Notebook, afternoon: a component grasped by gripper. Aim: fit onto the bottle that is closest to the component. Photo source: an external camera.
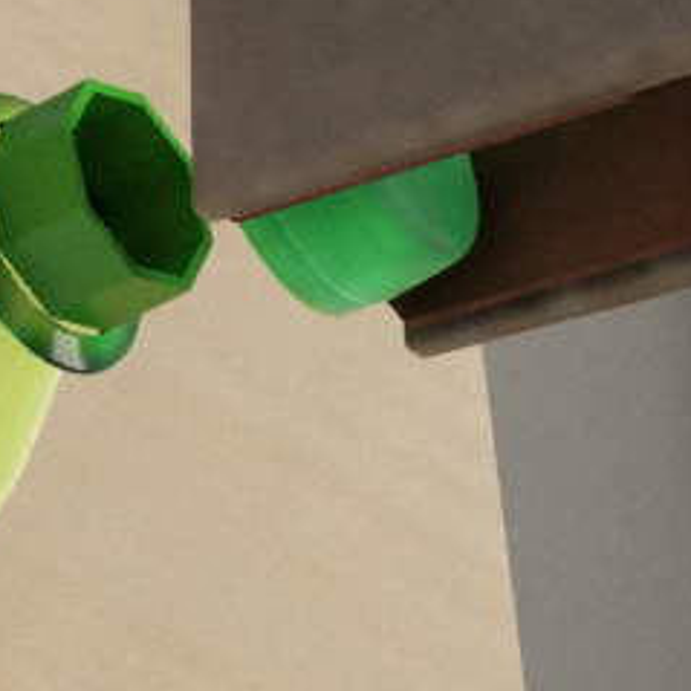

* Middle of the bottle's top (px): (139, 183)
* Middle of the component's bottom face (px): (283, 190)
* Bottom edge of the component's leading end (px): (348, 315)
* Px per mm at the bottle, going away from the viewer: 4.9
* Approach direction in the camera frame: [-0.75, 0.39, 0.53]
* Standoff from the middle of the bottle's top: 18.0 mm
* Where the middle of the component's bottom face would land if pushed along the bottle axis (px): (150, 256)
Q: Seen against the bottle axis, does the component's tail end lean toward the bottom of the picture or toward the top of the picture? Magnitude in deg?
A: Up, 1°
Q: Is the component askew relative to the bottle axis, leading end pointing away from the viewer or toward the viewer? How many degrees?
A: Toward, 7°
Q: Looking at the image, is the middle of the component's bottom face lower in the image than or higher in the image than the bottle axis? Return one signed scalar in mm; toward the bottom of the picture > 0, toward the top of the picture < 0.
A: 7.3
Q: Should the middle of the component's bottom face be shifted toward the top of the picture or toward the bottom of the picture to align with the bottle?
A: Up
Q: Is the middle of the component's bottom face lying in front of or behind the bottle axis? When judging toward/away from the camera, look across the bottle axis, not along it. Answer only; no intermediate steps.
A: In front
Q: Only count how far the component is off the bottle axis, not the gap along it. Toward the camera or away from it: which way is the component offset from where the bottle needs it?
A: Toward
